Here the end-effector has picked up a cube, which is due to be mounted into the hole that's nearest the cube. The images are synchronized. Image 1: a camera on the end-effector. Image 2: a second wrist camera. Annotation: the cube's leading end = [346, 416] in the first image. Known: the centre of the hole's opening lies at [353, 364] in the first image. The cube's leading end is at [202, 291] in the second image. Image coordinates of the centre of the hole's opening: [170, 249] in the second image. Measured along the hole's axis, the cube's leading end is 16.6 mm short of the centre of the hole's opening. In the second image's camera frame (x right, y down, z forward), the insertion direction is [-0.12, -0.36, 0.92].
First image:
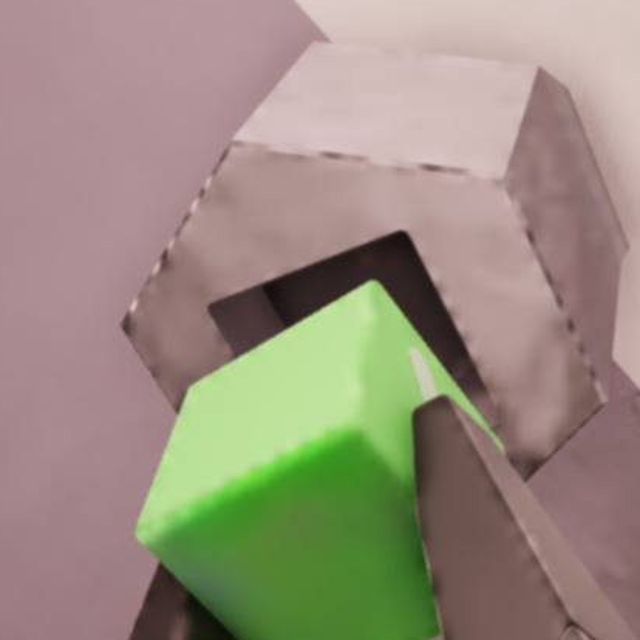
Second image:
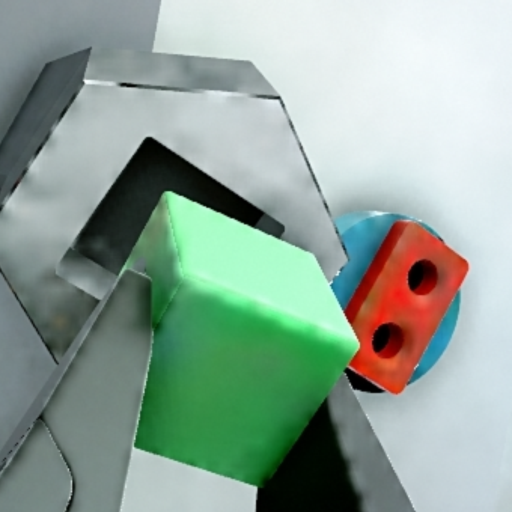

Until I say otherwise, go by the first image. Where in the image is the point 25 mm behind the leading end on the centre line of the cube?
[321, 558]

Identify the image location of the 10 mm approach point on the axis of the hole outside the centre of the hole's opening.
[335, 405]

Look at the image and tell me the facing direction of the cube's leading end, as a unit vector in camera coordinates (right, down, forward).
[0.12, -0.58, 0.80]

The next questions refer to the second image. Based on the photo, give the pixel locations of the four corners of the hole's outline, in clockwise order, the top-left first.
[147, 133], [287, 227], [192, 354], [51, 271]

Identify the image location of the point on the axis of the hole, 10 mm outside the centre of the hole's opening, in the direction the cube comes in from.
[173, 270]

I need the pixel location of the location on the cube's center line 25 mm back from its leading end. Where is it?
[225, 382]

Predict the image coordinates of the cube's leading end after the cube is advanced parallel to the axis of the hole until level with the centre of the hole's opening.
[194, 255]

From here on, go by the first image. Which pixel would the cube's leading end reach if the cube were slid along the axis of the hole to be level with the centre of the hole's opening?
[376, 345]

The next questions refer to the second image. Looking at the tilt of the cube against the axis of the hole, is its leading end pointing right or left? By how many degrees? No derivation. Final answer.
left, 2 deg

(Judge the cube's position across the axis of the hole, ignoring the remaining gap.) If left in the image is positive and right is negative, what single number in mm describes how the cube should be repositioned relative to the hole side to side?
+4.0 mm

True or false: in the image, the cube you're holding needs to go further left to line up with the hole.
True

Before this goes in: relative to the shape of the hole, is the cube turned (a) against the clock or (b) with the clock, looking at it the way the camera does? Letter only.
a

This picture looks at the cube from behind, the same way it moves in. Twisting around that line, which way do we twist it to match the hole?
Clockwise.

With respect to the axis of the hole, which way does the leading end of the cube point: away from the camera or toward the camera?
toward

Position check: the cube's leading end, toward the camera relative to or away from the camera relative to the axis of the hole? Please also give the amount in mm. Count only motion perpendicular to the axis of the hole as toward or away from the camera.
away, 1.7 mm

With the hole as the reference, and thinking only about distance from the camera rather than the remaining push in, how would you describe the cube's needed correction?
Closer to the camera

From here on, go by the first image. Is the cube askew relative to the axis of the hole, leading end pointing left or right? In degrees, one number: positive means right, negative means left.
-7

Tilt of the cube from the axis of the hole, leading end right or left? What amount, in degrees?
left, 7 deg
